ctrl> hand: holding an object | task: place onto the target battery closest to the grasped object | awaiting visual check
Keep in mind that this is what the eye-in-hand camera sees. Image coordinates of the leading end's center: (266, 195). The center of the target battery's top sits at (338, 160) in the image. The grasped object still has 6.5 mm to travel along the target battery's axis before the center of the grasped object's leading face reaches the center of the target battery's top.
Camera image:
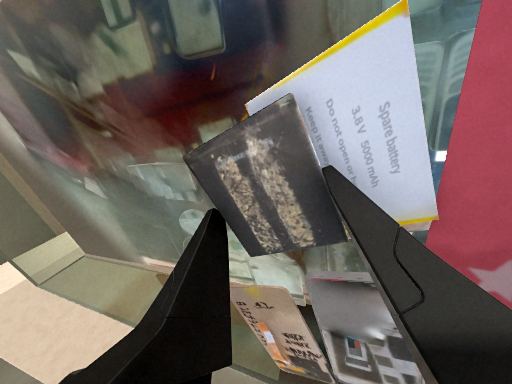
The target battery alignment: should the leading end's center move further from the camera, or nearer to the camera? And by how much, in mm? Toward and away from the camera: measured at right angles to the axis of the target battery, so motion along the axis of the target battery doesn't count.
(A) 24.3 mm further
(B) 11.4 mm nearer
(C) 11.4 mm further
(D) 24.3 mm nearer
D

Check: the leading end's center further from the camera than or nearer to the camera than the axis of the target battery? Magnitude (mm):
Further, 24.3 mm

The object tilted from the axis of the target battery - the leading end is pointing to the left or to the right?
Left

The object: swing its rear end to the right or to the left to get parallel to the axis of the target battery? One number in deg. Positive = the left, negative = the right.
4

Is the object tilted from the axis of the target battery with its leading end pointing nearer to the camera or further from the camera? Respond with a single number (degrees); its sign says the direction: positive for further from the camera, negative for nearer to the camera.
-1

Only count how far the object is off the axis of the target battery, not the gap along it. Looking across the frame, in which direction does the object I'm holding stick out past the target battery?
To the left.

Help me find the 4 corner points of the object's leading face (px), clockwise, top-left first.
(185, 154), (292, 90), (348, 236), (252, 253)

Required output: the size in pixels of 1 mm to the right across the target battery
2.4

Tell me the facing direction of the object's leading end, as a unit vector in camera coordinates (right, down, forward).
[0.25, -0.48, 0.84]

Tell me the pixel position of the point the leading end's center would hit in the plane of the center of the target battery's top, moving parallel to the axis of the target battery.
(269, 190)

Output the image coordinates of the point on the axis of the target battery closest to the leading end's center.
(340, 164)

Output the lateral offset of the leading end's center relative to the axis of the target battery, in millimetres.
37.5 mm

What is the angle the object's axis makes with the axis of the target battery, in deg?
5 degrees
